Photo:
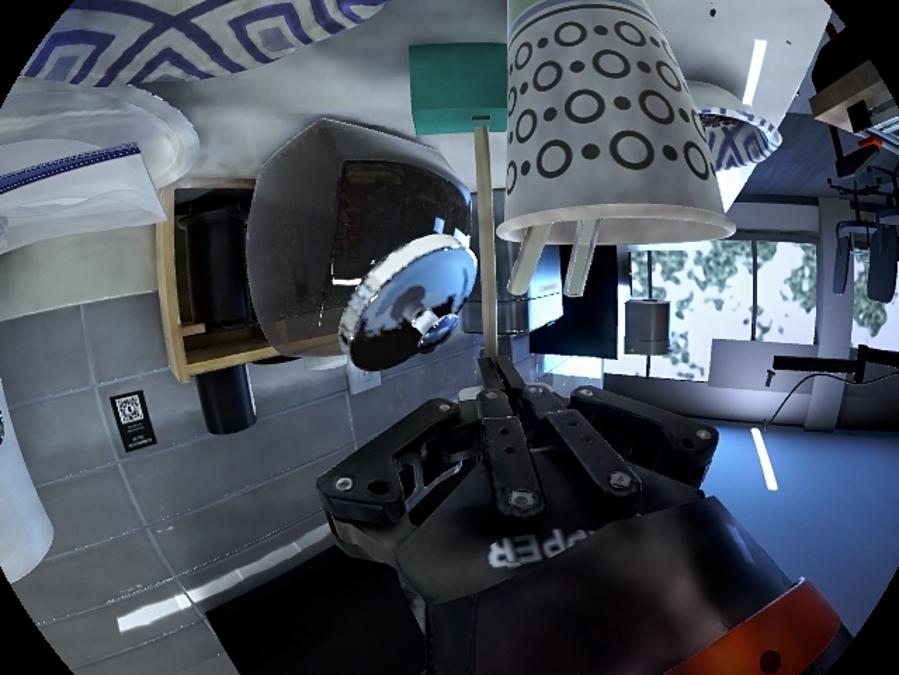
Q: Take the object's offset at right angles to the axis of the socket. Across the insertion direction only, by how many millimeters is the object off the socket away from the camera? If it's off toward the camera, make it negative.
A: -3.1 mm
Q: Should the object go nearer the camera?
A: No
